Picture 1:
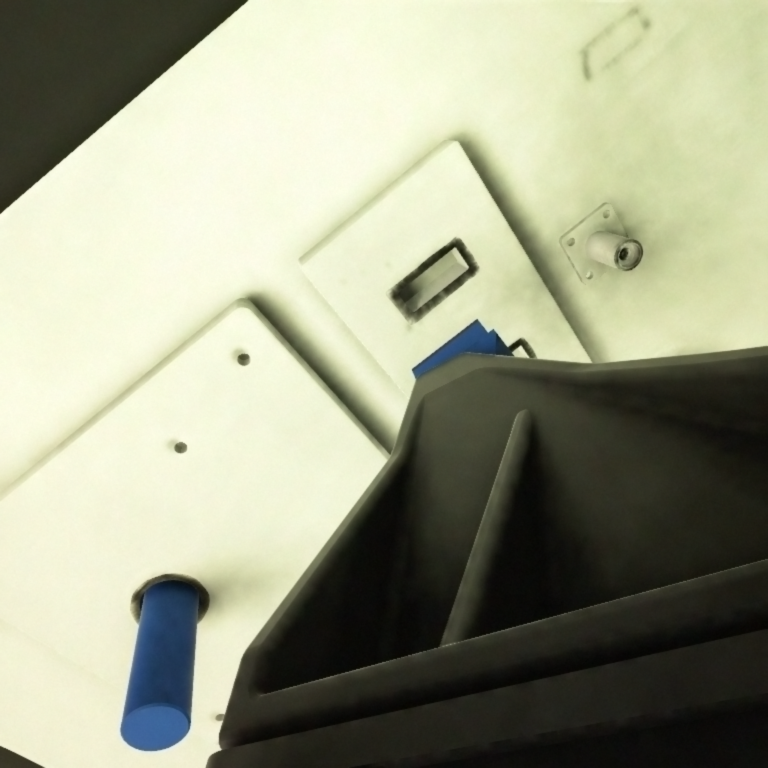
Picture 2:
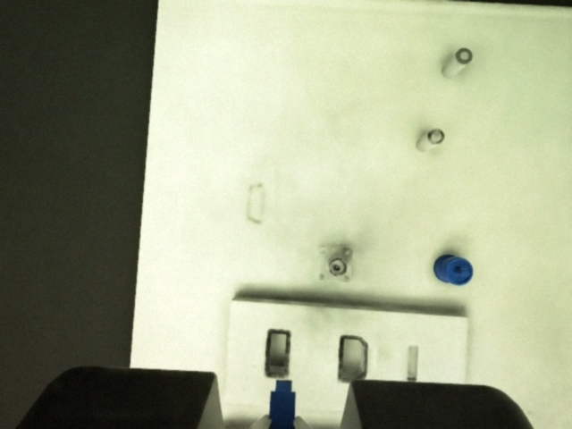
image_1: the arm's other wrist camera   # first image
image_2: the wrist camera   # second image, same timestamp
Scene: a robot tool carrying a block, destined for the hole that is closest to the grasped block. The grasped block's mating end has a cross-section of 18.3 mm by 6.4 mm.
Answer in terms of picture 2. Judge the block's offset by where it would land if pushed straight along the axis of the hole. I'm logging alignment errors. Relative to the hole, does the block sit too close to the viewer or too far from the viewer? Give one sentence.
It sits too far from the viewer.
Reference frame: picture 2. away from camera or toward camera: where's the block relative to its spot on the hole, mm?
away from camera, 9.3 mm
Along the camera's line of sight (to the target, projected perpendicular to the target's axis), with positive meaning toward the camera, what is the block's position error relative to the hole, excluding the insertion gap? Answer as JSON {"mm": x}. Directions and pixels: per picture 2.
{"mm": -9.3}
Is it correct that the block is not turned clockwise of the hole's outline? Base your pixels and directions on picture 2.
Yes
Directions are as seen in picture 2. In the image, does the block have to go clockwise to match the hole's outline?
Yes.
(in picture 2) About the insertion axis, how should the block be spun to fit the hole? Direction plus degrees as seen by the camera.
CW 3°
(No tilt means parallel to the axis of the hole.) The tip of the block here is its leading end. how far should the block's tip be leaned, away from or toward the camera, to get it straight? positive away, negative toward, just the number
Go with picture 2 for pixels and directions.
+7°
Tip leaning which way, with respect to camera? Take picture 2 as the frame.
Toward the camera.
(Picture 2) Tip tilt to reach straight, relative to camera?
7° away from the camera.
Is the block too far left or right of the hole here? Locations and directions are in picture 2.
right
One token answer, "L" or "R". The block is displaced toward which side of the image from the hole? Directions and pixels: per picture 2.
R
